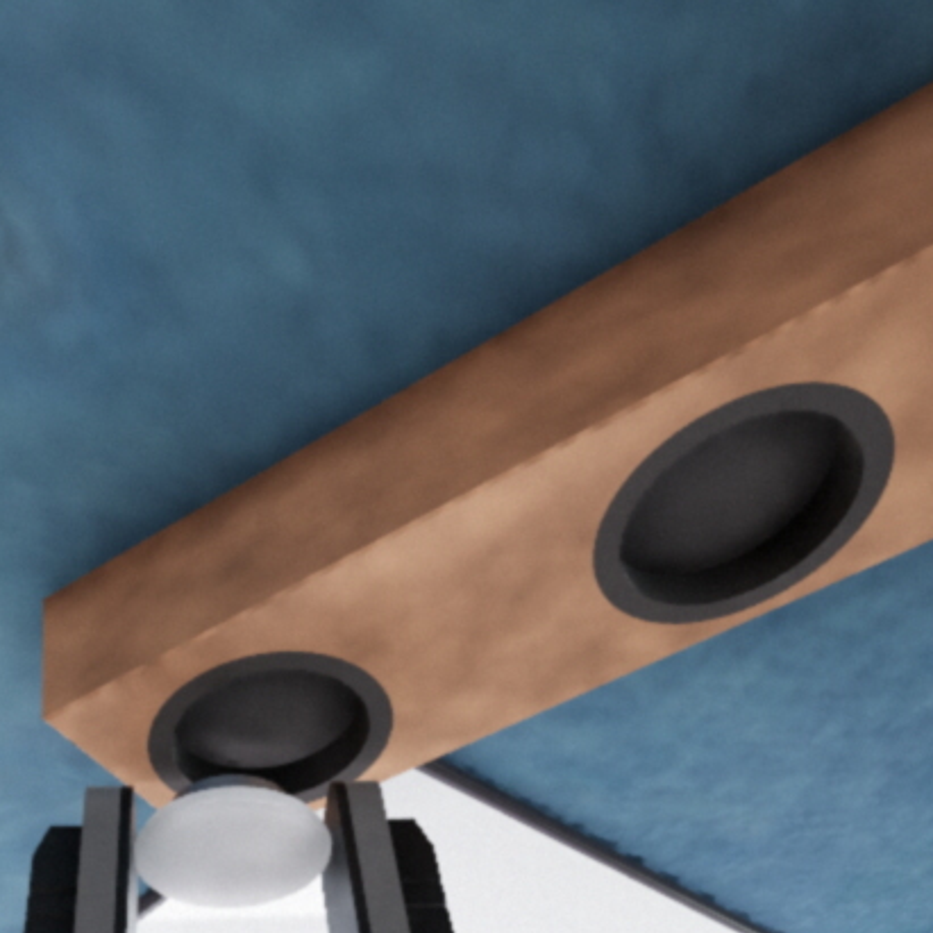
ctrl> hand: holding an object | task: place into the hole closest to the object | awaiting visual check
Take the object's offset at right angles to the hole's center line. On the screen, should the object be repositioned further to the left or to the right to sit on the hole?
It should be repositioned further to the right.
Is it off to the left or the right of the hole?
left
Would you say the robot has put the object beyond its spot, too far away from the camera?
No
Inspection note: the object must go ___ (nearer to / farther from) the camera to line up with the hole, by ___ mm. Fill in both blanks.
Farther from, 1 mm
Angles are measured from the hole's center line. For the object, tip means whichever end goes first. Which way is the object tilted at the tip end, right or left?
Right
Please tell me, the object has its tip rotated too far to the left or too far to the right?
Too far to the right.
